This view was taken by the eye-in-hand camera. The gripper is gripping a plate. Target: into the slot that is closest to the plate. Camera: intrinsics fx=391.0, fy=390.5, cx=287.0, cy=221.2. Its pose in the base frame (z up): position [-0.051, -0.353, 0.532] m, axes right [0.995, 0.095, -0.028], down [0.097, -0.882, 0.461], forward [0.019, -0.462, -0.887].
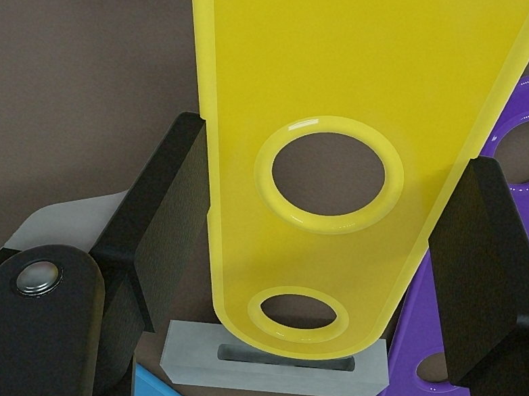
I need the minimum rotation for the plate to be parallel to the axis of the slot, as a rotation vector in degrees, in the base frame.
[10, 0, 1]
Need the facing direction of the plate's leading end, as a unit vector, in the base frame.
[-0.01, -0.95, -0.30]
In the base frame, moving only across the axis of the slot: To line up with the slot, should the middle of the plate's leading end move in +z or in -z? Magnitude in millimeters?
-z, 2.1 mm
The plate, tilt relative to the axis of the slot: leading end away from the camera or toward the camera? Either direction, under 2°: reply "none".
Toward
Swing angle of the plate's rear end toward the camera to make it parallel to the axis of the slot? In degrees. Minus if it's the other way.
9.8
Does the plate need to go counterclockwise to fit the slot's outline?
Yes
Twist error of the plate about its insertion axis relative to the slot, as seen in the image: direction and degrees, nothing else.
clockwise 4.8°
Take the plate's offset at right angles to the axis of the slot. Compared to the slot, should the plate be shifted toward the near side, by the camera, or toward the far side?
Toward the far side, 2.3 mm.
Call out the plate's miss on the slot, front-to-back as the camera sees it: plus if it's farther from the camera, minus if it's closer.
-2.3 mm
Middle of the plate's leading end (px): (289, 353)
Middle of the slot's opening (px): (286, 357)
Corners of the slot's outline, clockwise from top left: (218, 343), (354, 355), (355, 372), (216, 359)
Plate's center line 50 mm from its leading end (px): (308, 263)
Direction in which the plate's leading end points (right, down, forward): [-0.10, 0.70, 0.71]
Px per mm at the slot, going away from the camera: 2.6
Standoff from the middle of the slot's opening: 14.2 mm
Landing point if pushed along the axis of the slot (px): (286, 364)
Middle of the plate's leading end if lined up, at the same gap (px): (289, 346)
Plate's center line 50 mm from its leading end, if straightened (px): (305, 292)
